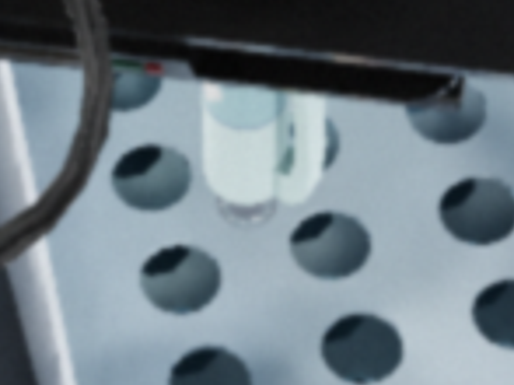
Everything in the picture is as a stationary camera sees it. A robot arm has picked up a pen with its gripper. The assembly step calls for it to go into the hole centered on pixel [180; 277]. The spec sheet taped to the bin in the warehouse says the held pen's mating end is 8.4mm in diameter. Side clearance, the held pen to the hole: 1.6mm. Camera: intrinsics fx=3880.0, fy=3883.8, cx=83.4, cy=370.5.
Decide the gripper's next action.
Tilt the pen's back end 5° to the far side, pivoting on its leading end. Move the pen 9.7 mm left. Then guide it straight in.

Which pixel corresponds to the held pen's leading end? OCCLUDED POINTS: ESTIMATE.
(247, 204)

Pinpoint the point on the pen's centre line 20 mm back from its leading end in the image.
(246, 144)

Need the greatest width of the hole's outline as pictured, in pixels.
82

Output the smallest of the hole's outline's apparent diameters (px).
72

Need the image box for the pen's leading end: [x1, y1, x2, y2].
[217, 177, 277, 232]

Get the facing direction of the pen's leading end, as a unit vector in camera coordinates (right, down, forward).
[0.05, 0.36, 0.93]

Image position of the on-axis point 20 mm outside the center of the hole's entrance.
(176, 210)

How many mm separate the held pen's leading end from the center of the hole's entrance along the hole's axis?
21.9 mm

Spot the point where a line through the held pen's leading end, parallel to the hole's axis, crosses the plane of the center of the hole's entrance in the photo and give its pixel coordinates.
(248, 278)

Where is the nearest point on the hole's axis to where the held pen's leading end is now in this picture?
(176, 204)
